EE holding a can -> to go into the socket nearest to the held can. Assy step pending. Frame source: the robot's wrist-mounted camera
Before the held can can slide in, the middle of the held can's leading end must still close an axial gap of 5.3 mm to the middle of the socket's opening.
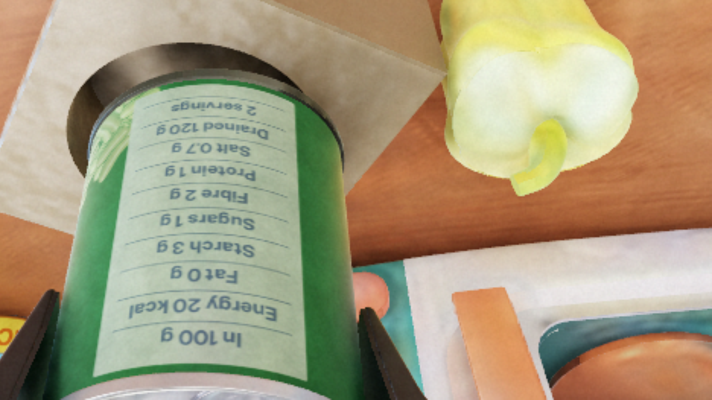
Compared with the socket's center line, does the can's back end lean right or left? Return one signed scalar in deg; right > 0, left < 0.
1
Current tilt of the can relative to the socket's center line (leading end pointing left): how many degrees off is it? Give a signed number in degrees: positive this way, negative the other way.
1
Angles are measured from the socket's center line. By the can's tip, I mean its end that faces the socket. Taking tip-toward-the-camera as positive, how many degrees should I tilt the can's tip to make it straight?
-5 degrees
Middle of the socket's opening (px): (193, 144)
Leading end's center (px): (216, 159)
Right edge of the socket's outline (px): (320, 154)
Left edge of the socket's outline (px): (66, 133)
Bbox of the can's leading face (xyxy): [89, 67, 343, 233]
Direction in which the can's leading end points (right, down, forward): [0.01, -0.69, 0.72]
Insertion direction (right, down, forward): [0.03, -0.63, 0.78]
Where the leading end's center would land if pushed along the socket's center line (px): (217, 145)
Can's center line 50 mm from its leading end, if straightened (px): (205, 319)
